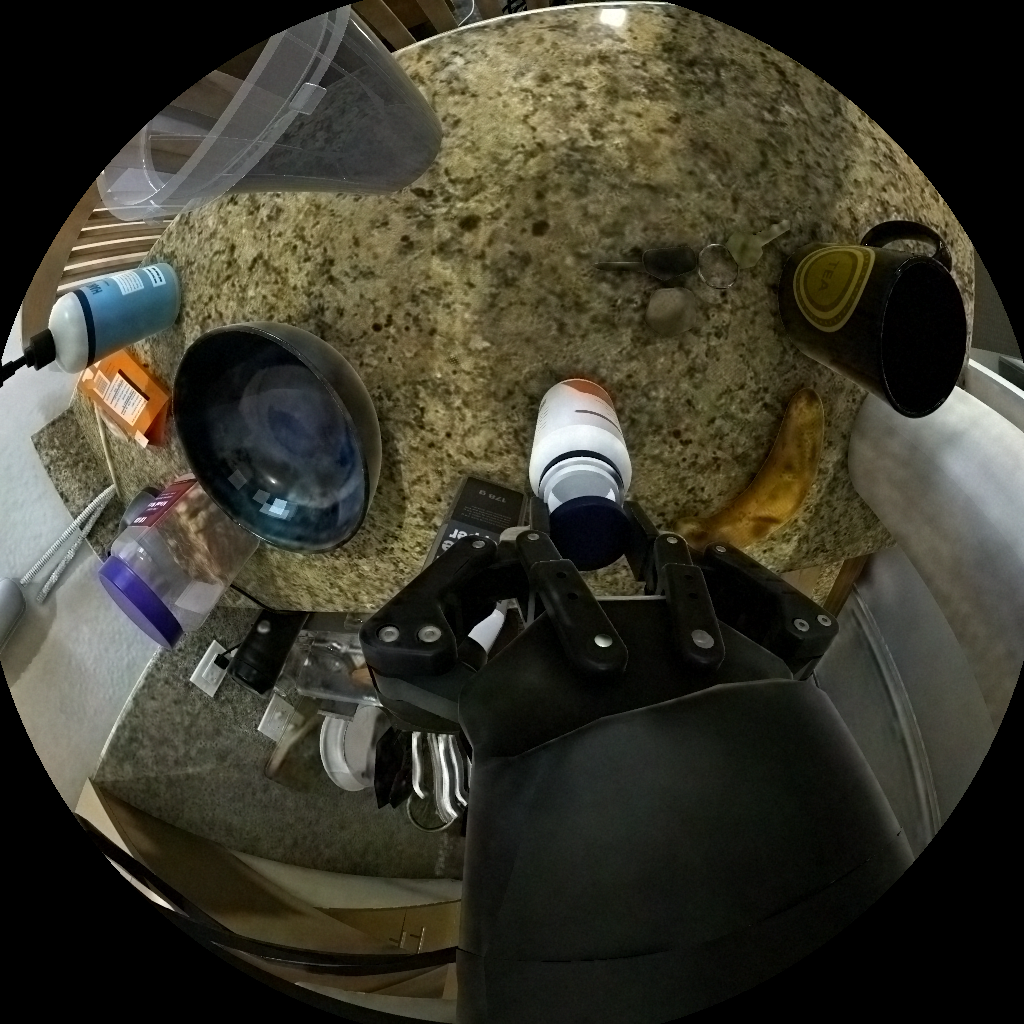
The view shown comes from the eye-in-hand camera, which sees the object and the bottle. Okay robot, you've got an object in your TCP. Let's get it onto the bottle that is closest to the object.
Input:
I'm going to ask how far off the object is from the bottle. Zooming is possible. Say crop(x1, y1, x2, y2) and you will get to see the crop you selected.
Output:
crop(510, 400, 680, 570)
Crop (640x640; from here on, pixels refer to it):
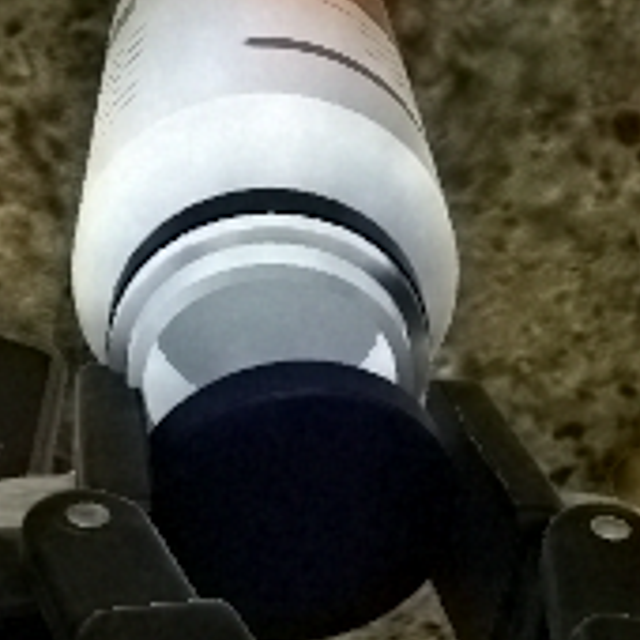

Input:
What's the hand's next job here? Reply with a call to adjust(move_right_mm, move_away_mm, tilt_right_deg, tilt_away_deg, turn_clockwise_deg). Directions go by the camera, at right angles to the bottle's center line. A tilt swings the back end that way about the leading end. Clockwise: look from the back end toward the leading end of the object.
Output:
adjust(-1.7, -13.0, -5, 1, 0)

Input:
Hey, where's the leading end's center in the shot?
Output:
(289, 494)

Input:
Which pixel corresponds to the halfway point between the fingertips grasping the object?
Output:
(275, 441)

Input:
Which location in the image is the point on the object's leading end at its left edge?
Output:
(126, 511)

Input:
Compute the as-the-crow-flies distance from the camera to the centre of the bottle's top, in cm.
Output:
15.9 cm

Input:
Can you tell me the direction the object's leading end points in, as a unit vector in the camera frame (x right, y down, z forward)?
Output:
[0.03, -0.59, 0.80]

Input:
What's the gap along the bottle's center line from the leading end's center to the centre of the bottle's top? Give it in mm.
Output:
4 mm

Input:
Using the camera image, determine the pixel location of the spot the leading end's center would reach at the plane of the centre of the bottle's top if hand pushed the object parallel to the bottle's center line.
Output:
(288, 474)

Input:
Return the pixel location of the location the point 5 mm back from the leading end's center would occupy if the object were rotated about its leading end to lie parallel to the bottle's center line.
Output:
(290, 522)

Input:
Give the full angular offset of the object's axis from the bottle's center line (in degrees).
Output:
6
